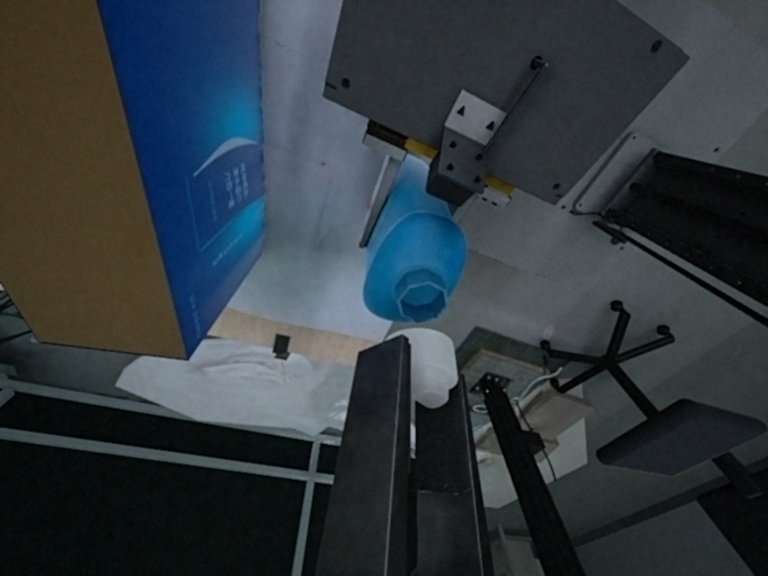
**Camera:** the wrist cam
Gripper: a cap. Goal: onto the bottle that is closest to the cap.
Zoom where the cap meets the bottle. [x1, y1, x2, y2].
[280, 210, 500, 430]
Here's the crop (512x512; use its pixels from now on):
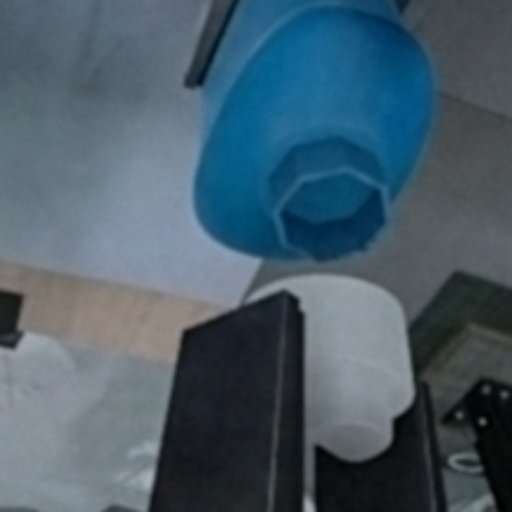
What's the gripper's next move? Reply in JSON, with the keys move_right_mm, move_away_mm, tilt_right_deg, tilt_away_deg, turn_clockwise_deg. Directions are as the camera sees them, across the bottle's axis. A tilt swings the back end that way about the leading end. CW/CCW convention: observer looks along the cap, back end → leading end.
{"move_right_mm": 6.3, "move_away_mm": -7.5, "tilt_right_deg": 9, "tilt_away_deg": -12, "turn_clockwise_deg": 0}
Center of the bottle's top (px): (332, 217)
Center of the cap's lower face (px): (321, 318)
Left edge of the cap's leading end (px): (243, 322)
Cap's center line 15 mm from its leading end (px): (322, 392)
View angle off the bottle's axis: 40°
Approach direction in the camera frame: [-0.03, -0.58, 0.81]
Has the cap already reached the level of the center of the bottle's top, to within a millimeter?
No
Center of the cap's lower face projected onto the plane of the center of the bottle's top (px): (309, 248)
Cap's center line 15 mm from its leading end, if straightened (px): (332, 381)
